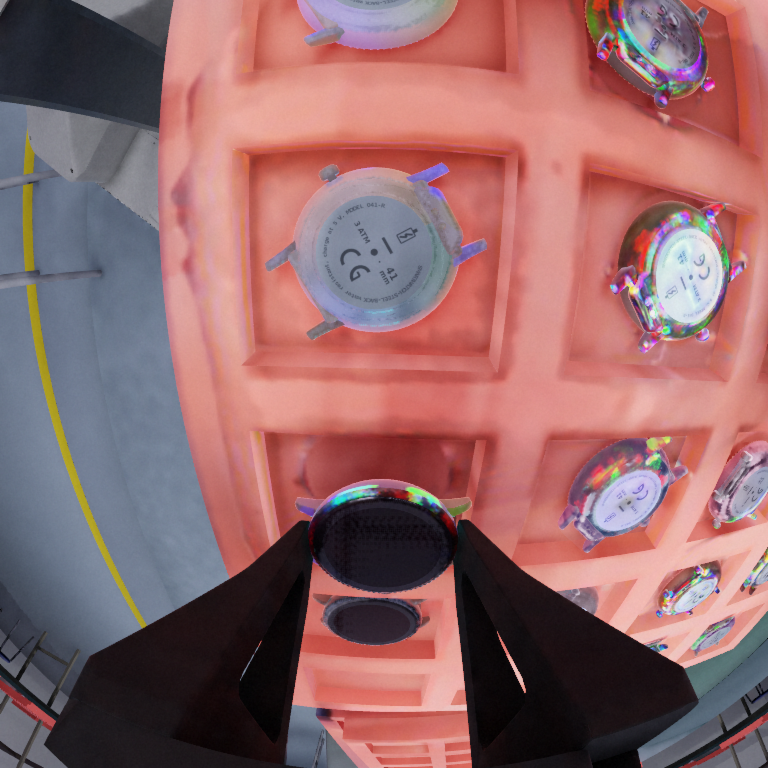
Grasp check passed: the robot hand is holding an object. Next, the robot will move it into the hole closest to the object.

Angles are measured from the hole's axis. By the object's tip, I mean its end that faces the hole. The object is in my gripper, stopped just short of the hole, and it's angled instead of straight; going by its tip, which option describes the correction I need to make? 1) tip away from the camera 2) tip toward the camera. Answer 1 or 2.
2
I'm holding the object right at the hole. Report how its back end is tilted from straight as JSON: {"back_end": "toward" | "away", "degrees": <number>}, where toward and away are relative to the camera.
{"back_end": "toward", "degrees": 2}
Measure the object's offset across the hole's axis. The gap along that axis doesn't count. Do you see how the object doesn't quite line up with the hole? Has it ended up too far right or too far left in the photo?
It's ended up too far right.
